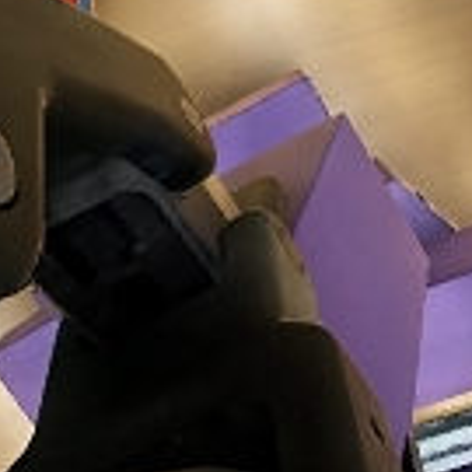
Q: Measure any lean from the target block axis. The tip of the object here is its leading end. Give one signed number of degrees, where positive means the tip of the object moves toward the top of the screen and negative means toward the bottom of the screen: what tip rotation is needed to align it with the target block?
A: -11.3
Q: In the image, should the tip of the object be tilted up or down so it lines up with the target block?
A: down
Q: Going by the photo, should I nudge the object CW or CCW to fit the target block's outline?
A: Nudge it 1.8° CW.
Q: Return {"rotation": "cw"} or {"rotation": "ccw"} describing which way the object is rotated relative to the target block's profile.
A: {"rotation": "ccw"}
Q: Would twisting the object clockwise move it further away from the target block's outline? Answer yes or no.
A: No
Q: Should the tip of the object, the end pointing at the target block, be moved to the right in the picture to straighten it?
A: No
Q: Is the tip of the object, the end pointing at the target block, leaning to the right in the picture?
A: Yes
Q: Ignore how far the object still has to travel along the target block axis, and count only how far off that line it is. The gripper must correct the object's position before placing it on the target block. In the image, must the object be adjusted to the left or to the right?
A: To the left
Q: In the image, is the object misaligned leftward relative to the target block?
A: No
